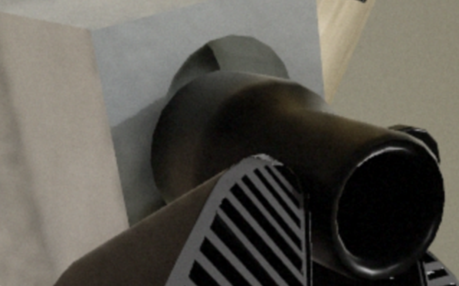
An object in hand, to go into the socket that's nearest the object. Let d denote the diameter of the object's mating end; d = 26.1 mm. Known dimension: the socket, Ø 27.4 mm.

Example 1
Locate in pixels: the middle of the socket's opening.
(231,117)

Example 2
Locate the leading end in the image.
(223,149)

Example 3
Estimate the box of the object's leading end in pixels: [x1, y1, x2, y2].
[150, 70, 290, 226]

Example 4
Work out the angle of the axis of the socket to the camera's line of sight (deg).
38°

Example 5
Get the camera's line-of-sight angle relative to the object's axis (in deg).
31°

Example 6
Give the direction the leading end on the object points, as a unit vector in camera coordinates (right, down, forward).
[-0.45, -0.18, 0.87]

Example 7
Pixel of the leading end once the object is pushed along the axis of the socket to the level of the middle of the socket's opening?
(215,146)

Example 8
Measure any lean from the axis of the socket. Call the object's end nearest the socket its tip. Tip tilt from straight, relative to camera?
7° away from the camera.

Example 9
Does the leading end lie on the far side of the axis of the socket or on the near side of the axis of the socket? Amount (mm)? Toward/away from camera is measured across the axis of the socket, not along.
Near side, 1.3 mm

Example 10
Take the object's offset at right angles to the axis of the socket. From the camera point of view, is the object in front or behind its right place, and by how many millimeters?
In front, 1.3 mm

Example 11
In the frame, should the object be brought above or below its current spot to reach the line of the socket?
Above

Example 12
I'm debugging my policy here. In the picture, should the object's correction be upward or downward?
Upward
